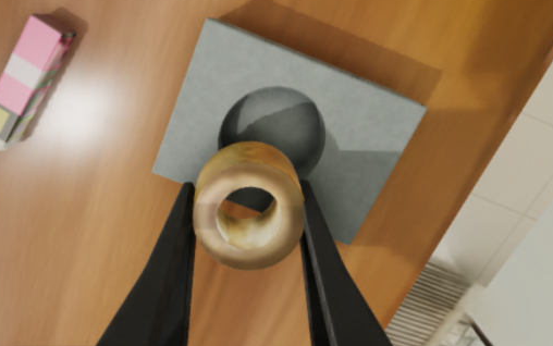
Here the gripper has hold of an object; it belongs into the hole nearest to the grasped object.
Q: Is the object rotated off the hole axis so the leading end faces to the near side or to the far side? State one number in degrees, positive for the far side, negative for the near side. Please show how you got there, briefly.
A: If it were straight, the object would be seen about 32° from end-on
It's seen about 33° from end-on
Its tail end leans 33 - 32 = 1° to the far side, so its leading end points to the near side
=> -1

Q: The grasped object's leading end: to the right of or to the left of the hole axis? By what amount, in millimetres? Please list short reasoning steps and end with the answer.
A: Leading end at (245,191), hole at (270,141)
Gap along the axis ≈ 7.4 mm
Pushed straight in, it lands at (246,182)
Its miss has a component of 25.1 px left
Scale that way ≈ 2.29 px/mm
Offset = 25.1 / 2.29 = 11.0 mm
=> 11.0 mm left

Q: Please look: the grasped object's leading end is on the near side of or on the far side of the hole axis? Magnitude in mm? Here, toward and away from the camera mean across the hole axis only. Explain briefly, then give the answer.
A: Leading end at (245,191), hole at (270,141)
Gap along the axis ≈ 7.4 mm
Pushed straight in, it lands at (246,182)
Its miss has a component of 41.2 px to the far side
Scale that way ≈ 2.1 px/mm
Offset = 41.2 / 2.1 = 19.6 mm
=> 19.6 mm to the far side

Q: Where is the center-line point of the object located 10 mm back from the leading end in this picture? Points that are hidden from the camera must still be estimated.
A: (245,206)

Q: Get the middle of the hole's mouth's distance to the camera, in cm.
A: 13.0 cm

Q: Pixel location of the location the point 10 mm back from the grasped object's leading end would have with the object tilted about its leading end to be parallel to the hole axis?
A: (244,206)
